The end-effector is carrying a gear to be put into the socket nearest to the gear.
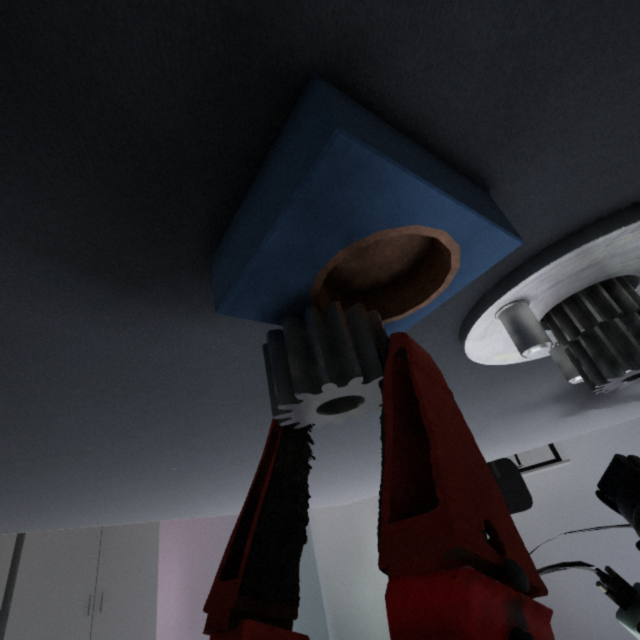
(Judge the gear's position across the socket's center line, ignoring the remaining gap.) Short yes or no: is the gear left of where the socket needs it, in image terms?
Yes

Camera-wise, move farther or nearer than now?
Nearer

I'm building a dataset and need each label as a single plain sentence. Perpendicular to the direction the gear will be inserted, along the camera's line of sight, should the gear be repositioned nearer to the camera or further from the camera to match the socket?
It should be repositioned nearer to the camera.

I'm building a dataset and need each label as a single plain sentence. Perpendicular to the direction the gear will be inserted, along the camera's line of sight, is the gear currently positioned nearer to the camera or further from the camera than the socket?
It is positioned further from the camera.
